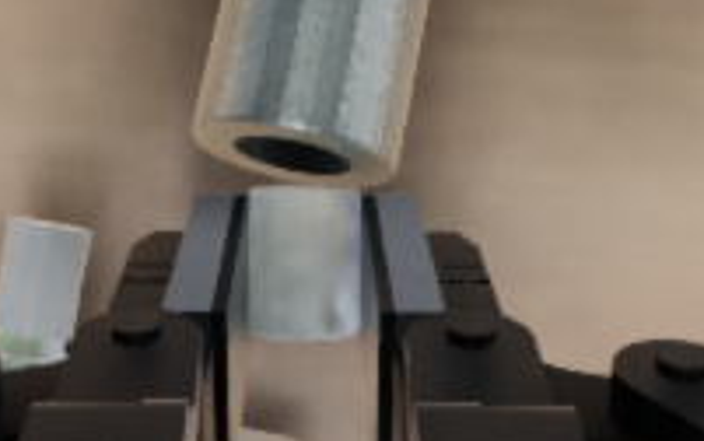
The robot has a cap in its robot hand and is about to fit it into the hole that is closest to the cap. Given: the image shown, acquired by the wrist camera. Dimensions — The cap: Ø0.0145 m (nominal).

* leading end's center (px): (304,188)
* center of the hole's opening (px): (292,156)
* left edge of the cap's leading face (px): (247,187)
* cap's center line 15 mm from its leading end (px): (303,304)
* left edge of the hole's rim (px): (233,143)
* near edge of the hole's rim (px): (295,140)
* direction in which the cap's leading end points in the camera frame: [0.01, -1.00, 0.00]
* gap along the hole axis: 3 mm
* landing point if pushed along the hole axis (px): (309,163)
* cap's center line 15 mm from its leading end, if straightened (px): (280,301)

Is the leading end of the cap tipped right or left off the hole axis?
left

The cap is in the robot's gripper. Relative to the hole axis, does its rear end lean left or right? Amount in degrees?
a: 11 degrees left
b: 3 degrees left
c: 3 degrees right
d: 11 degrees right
d

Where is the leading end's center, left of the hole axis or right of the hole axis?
right

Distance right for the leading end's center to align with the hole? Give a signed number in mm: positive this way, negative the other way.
-2

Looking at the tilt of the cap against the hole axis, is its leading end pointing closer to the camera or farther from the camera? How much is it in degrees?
closer, 15 degrees

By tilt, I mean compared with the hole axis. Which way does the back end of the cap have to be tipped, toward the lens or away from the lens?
Toward the lens

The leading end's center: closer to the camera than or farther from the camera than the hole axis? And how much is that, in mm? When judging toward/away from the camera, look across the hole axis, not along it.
farther, 2 mm
